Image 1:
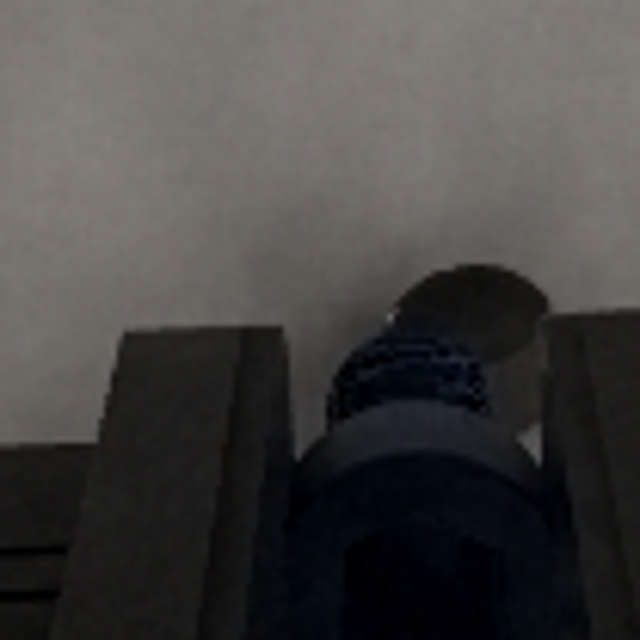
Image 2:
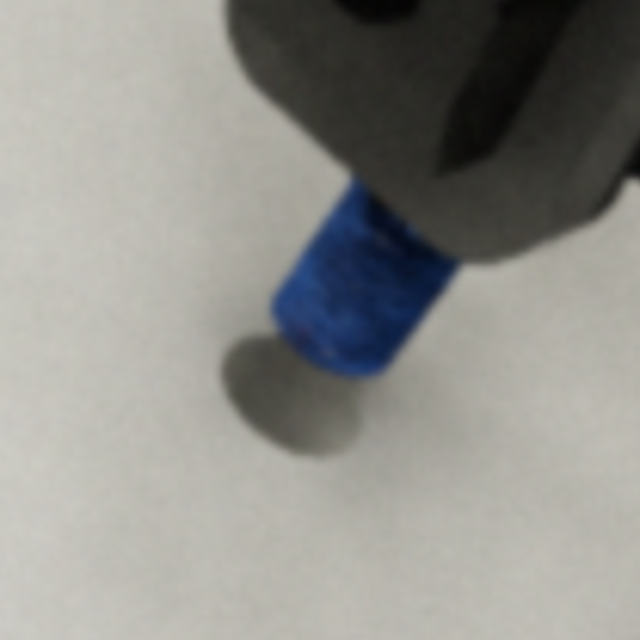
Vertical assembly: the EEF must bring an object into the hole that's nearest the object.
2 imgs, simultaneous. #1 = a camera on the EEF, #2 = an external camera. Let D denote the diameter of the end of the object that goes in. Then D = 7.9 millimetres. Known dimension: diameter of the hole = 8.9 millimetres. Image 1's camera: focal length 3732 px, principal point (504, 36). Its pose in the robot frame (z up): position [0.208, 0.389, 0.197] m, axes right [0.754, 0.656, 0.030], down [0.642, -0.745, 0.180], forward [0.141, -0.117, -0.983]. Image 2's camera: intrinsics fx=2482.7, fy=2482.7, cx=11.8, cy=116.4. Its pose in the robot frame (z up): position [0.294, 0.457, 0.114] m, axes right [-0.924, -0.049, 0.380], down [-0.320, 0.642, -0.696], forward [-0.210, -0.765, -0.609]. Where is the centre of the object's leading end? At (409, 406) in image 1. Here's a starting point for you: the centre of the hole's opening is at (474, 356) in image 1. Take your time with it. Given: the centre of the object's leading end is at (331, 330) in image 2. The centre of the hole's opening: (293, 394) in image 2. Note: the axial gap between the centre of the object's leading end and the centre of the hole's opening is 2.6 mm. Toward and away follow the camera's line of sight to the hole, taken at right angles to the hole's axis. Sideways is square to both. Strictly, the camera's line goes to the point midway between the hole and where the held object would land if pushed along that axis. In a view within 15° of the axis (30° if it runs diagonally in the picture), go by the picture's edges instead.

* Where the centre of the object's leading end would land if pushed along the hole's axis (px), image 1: (408, 391)
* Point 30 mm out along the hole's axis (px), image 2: (557, 26)
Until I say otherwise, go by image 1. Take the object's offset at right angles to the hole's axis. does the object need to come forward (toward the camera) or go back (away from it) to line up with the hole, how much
forward, 1.6 mm
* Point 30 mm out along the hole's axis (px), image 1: (490, 549)
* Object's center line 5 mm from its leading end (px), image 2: (370, 274)
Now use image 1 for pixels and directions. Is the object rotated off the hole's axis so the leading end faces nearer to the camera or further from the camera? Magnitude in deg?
0°
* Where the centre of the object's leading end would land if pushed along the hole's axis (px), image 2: (311, 359)
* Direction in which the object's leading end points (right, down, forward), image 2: [-0.37, 0.70, 0.61]
